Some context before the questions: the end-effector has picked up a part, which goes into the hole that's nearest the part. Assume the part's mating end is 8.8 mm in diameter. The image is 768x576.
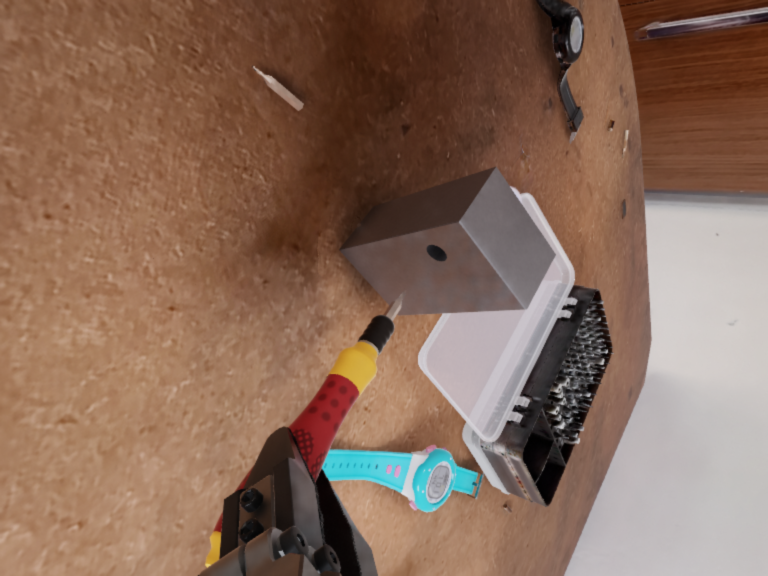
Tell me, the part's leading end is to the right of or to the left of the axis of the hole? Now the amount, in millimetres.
Left, 1.9 mm

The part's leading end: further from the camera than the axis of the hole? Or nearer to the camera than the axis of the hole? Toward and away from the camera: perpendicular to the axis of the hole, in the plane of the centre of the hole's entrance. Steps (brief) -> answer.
Leading end at (405, 290), hole at (436, 253)
Gap along the axis ≈ 20.7 mm
Pushed straight in, it lands at (429, 256)
Its miss has a component of 7.1 px further from the camera
Scale that way ≈ 1.25 px/mm
Offset = 7.1 / 1.25 = 5.7 mm
Answer: Further

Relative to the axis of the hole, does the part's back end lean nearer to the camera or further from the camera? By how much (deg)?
Nearer, 13 degrees
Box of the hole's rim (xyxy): [426, 244, 446, 261]
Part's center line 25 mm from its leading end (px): (379, 330)
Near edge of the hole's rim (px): (440, 247)
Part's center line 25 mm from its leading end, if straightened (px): (374, 335)
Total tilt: 13 degrees
